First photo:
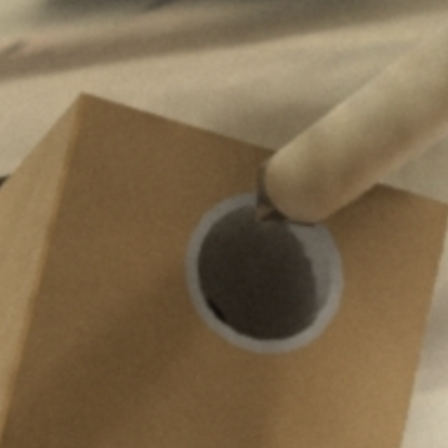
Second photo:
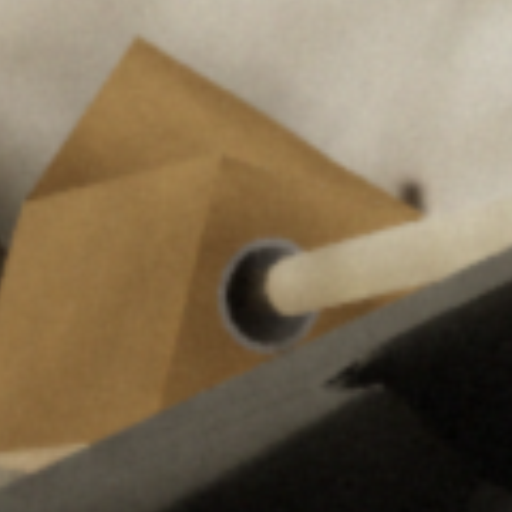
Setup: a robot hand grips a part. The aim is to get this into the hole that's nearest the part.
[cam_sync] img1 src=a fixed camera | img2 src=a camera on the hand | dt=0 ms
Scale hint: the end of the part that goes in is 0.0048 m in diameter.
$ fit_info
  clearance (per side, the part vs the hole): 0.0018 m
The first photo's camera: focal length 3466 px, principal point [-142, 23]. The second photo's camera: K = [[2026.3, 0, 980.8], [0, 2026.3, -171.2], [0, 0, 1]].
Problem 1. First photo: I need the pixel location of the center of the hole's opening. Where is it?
[264, 272]
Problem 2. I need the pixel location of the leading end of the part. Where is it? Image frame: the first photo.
[265, 210]
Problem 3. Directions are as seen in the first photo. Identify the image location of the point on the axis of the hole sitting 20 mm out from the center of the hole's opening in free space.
[365, 193]
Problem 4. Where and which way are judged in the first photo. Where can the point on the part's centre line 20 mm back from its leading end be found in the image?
[383, 126]
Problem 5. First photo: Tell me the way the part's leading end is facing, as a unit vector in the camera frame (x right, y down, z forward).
[-0.21, 0.28, 0.94]
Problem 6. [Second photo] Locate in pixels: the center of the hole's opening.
[270, 294]
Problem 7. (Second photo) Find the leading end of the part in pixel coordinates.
[246, 298]
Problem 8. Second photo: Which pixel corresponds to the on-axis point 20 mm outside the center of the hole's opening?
[407, 271]
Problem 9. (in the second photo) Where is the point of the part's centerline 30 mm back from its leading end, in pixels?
[461, 241]
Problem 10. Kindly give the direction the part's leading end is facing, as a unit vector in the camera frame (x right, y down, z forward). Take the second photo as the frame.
[-0.76, 0.28, 0.59]
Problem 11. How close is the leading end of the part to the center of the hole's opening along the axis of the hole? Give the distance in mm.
1.8 mm
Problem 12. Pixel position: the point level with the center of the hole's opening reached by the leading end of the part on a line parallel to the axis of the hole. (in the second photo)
[235, 300]
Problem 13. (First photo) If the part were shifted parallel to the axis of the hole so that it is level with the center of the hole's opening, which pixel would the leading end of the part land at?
[257, 217]
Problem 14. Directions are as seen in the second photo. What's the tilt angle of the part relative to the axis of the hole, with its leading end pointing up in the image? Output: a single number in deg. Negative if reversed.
-2.8
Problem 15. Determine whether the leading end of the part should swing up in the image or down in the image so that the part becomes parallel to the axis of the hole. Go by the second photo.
Up
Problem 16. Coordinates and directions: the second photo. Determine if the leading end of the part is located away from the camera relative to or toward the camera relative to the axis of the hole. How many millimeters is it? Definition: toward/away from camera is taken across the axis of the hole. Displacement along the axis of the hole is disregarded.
Toward, 3.4 mm
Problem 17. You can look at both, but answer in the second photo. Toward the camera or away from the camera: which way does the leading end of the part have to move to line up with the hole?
Away
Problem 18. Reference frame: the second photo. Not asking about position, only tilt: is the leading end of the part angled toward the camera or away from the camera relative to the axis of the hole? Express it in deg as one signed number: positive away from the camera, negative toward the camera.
-0.4
